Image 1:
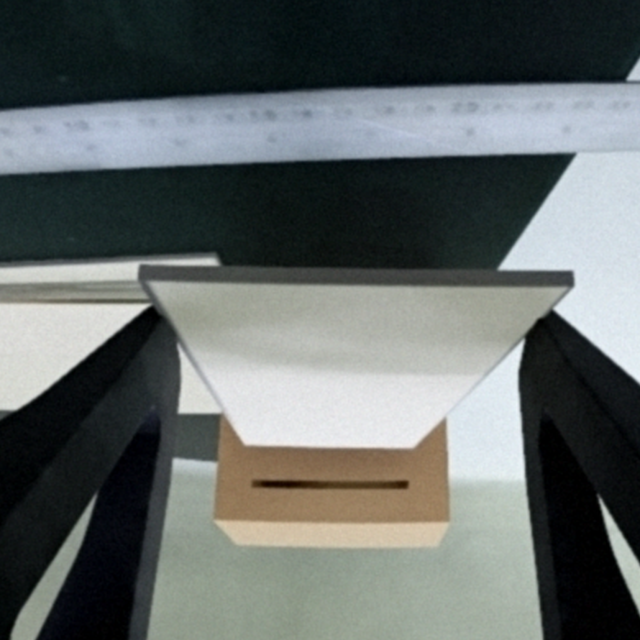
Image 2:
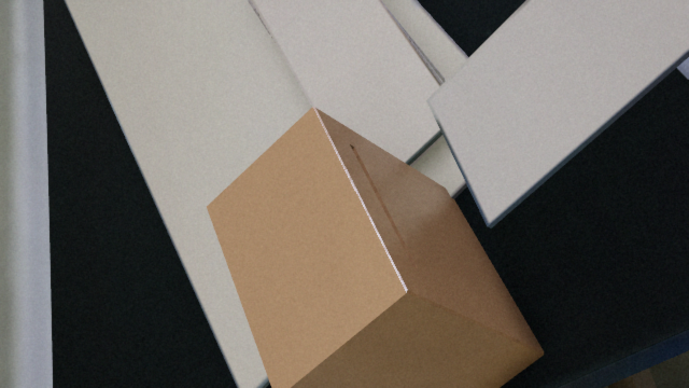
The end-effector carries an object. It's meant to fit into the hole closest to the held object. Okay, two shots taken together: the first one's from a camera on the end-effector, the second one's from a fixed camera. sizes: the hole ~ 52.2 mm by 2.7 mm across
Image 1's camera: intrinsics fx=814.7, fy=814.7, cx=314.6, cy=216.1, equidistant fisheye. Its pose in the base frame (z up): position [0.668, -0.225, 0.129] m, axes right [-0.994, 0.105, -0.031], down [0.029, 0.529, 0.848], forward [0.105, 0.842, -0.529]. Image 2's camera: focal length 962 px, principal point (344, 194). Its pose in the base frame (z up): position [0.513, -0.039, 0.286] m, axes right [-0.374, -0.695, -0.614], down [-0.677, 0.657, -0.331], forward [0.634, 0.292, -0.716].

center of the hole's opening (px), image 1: (329, 485)
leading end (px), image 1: (329, 444)
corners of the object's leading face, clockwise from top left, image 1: (245, 439), (413, 442), (413, 448), (245, 445)
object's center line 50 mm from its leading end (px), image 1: (333, 420)
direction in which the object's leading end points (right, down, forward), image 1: [0.00, 0.39, 0.92]
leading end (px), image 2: (456, 162)
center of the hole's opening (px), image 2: (382, 203)
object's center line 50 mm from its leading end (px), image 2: (578, 47)
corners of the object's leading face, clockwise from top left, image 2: (424, 102), (428, 103), (491, 228), (487, 226)
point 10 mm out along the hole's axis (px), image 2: (406, 182)
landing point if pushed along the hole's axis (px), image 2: (396, 213)
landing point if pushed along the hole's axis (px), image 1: (332, 464)

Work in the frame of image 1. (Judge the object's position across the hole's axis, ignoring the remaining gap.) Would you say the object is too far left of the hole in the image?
No

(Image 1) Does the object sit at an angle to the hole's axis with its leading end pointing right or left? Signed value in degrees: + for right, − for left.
-4

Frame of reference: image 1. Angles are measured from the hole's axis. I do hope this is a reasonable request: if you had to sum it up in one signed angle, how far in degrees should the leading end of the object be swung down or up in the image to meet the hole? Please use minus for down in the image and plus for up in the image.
-9°

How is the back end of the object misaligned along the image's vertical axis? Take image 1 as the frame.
Tilted down

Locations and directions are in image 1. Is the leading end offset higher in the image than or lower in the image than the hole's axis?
higher

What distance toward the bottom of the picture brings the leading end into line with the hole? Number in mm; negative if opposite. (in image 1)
7

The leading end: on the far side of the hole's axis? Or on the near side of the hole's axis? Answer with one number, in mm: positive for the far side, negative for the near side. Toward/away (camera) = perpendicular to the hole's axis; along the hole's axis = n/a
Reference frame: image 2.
5
